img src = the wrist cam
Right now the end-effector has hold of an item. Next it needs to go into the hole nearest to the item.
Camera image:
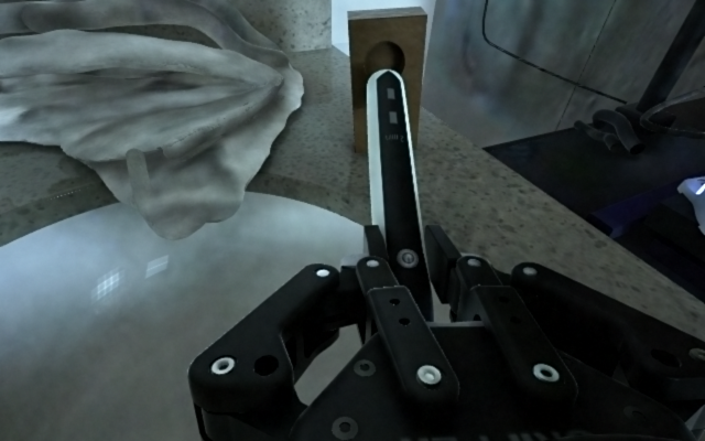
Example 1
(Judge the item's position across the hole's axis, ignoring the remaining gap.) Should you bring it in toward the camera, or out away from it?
In toward the camera

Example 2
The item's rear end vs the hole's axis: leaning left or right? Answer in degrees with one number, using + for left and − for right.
+6

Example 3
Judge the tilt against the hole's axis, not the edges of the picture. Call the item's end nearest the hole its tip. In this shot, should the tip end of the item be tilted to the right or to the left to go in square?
It should be tilted to the left.

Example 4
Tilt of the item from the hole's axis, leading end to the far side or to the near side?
Near side

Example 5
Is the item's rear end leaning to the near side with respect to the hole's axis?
No

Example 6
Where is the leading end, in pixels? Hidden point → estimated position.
(384, 83)

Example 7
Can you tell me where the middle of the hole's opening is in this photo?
(384, 63)

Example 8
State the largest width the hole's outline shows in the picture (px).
45

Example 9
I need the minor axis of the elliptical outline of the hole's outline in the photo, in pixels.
40

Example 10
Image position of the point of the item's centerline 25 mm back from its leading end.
(387, 112)

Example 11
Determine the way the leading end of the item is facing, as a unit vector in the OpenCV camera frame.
[-0.03, -0.89, 0.46]

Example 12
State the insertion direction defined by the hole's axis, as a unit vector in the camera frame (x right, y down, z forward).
[-0.03, -0.67, 0.74]

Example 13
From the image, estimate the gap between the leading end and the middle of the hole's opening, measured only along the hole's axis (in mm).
19

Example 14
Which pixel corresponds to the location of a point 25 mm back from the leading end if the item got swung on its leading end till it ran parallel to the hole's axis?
(388, 99)

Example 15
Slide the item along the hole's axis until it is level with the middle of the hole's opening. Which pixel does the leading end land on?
(382, 72)
